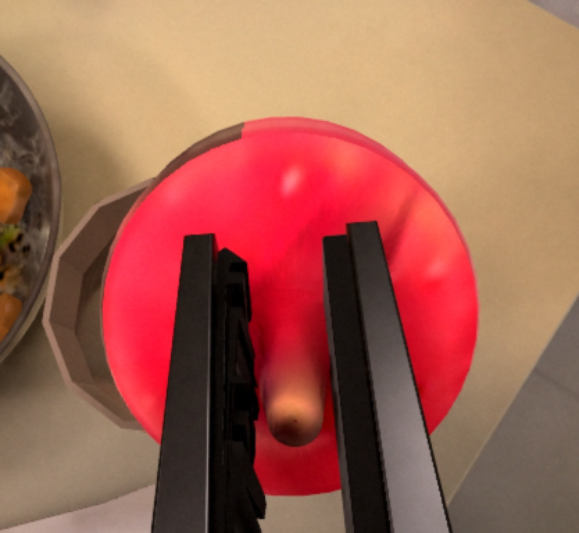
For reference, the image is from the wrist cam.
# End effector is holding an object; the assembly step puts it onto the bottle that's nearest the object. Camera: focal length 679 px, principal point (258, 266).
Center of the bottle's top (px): (173, 300)
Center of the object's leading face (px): (285, 288)
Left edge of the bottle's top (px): (43, 301)
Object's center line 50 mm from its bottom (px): (288, 381)
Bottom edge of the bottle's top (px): (170, 436)
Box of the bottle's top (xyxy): [43, 176, 305, 435]
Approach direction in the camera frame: [0.04, 0.22, 0.97]

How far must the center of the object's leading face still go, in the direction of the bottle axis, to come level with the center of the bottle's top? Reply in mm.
Can't tell exactly from nearly end-on: about 9 to 25 mm. A look from the side would help.
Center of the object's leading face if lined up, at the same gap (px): (159, 285)
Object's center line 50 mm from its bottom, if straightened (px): (284, 202)
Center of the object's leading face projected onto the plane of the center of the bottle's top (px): (285, 303)

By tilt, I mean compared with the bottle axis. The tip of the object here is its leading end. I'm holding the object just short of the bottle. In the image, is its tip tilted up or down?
Up

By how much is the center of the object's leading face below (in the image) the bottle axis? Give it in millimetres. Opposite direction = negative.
0.8

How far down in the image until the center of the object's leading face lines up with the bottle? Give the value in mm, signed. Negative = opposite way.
-0.8
